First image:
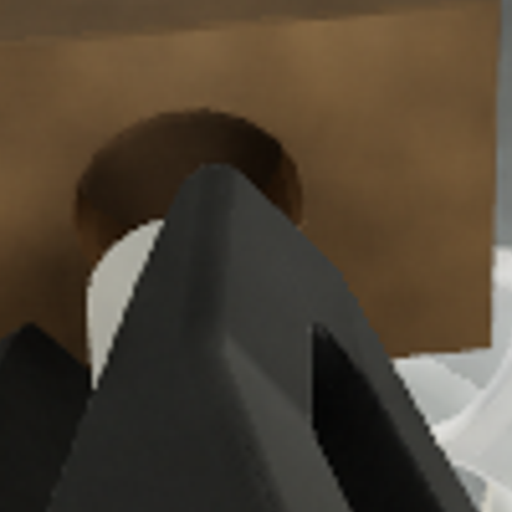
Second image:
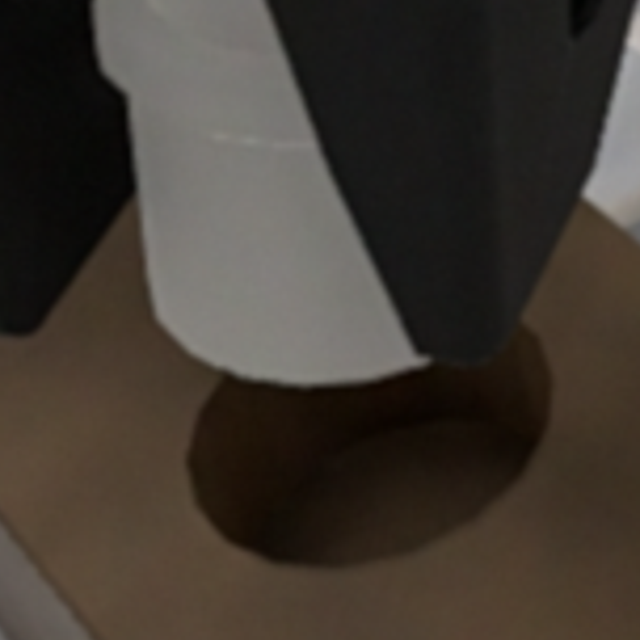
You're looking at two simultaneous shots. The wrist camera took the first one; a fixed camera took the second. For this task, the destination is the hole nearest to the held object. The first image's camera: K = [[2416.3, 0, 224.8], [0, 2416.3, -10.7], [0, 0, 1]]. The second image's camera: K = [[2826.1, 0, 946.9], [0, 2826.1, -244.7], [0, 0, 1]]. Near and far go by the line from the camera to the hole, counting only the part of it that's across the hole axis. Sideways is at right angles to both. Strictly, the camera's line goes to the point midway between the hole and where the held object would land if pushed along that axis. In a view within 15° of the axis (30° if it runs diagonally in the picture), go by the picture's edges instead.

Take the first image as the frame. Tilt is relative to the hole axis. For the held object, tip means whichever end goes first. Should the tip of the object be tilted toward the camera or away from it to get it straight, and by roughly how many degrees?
Away from the camera, 13°

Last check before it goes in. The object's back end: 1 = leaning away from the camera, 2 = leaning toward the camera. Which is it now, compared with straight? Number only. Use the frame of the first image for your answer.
1

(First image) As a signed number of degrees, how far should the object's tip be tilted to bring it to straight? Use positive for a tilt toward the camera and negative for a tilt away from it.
-13°
